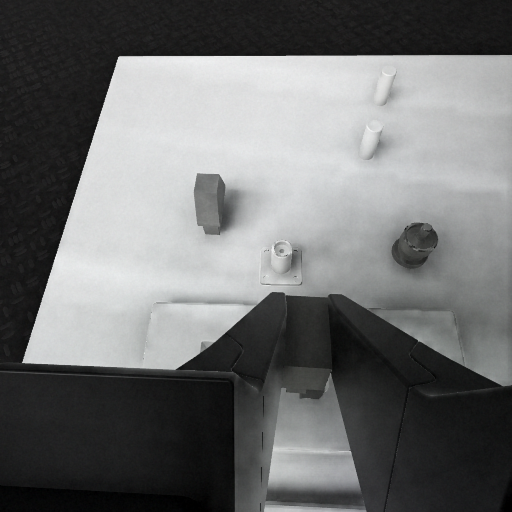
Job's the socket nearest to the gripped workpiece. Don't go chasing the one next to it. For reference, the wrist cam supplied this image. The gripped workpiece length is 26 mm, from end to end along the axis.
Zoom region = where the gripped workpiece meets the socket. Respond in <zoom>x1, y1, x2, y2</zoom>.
<zoom>220, 310, 360, 450</zoom>
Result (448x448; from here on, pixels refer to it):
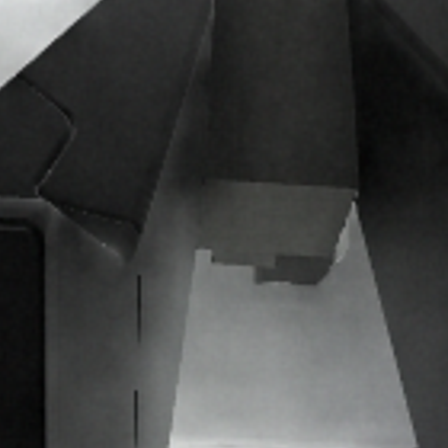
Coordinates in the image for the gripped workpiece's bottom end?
(254, 183)
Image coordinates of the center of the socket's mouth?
(299, 195)
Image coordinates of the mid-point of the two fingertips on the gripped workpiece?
(258, 2)
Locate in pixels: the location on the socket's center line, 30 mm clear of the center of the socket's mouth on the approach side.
(334, 135)
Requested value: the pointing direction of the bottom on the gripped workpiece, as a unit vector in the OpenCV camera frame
[0.01, 0.62, 0.79]
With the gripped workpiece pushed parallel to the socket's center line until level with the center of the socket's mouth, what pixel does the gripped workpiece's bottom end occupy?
(244, 208)
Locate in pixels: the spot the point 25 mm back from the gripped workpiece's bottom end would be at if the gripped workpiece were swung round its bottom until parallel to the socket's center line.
(275, 126)
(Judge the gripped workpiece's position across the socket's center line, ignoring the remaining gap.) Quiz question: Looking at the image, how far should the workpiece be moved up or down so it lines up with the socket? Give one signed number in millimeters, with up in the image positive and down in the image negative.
+1 mm
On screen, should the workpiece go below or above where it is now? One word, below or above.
above
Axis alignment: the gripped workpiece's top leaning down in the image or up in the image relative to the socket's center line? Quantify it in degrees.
Up, 11°
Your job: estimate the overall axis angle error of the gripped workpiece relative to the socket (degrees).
11°
